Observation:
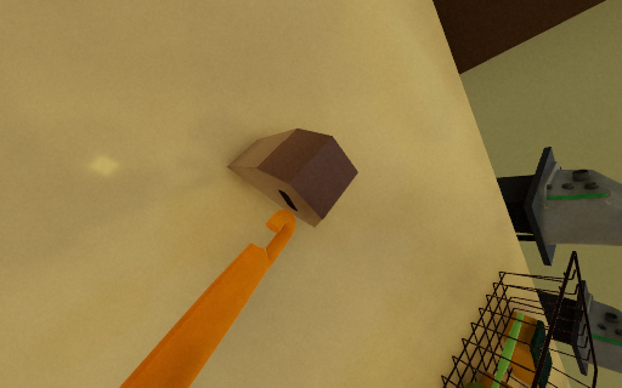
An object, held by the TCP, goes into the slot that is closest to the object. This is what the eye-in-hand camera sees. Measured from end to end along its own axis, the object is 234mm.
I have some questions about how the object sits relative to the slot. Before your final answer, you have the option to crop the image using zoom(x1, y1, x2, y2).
zoom(170, 160, 360, 350)
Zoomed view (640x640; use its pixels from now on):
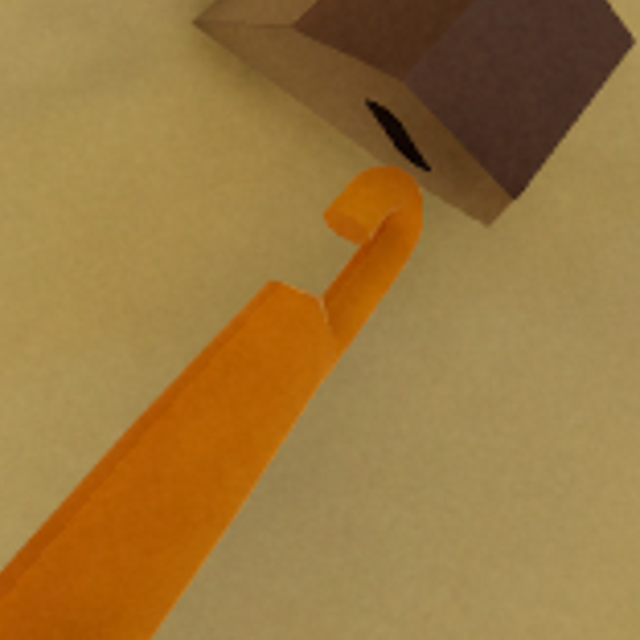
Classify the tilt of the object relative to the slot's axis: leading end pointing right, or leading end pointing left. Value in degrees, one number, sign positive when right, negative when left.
-1
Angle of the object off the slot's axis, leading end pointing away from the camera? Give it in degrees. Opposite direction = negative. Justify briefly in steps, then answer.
If it were straight, the object would be seen about 79° from end-on
It's seen about 55° from end-on
Its back end leans 79 - 55 = 24° closer to the camera, so its leading end points farther from the camera
Answer: 24
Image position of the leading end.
(410, 185)
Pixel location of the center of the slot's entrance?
(398, 137)
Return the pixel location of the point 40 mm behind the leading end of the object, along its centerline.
(206, 447)
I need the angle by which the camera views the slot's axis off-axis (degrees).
76°
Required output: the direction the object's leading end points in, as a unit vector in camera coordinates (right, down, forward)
[0.44, -0.58, 0.69]
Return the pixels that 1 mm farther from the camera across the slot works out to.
1.6
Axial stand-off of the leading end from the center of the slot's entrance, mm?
5.4 mm
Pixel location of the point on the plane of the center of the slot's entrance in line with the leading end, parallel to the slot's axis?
(434, 157)
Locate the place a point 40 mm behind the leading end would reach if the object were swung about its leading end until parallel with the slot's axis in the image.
(202, 434)
